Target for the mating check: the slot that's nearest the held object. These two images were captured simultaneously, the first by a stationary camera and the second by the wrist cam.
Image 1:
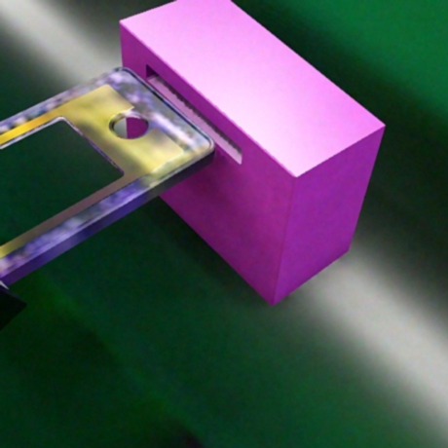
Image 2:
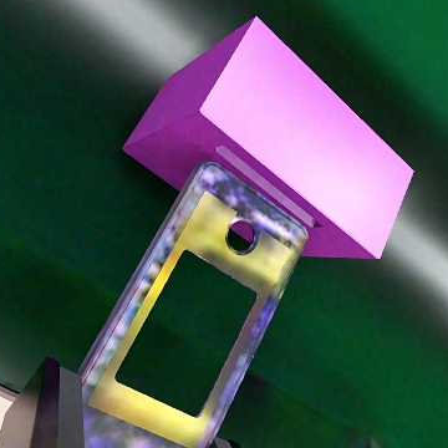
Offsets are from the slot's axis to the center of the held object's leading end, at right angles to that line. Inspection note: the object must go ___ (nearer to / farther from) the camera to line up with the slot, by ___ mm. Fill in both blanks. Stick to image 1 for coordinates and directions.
Nearer to, 1.4 mm

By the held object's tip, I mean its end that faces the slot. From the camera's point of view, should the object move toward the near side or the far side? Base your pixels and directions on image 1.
Toward the near side.

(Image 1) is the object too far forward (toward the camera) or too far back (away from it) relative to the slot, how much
too far back, 1.4 mm

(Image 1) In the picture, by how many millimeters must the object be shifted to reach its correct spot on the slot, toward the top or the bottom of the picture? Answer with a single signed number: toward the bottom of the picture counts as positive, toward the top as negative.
+4.2 mm

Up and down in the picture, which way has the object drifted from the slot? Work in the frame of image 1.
Up

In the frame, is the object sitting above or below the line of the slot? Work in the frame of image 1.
Above

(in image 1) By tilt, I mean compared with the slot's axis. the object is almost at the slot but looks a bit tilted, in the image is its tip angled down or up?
its tip is angled up.
